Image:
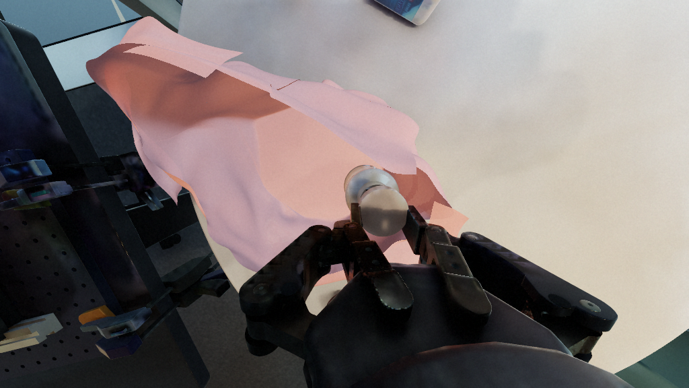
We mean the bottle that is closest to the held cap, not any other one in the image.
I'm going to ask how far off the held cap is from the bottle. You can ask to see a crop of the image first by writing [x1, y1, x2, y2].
[340, 160, 440, 260]
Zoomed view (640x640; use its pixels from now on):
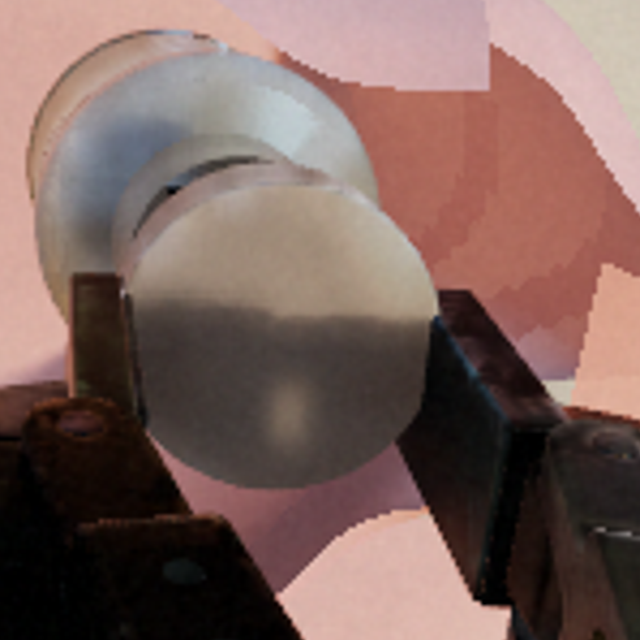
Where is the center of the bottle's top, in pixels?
(236, 264)
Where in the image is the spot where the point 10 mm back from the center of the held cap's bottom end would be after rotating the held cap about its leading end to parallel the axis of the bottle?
(282, 333)
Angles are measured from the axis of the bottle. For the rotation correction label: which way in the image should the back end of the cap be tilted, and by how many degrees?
Right, 5°
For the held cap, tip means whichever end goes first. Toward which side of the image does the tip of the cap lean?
Right
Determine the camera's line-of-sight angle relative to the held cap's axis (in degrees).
18°
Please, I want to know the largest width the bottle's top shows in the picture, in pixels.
220 px
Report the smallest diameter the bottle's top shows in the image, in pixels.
208 px
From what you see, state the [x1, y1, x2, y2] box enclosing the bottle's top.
[129, 156, 344, 369]
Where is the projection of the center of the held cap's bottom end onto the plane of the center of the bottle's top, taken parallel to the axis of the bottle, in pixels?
(241, 281)
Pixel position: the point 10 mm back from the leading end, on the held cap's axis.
(275, 335)
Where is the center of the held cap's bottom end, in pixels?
(265, 311)
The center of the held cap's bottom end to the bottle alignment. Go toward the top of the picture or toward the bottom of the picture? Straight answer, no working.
up
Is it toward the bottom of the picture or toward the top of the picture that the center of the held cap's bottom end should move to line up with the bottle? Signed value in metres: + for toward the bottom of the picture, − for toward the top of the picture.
-0.002
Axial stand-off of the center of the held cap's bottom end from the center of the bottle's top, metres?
0.016 m
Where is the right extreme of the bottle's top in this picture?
(345, 263)
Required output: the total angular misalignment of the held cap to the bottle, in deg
5°
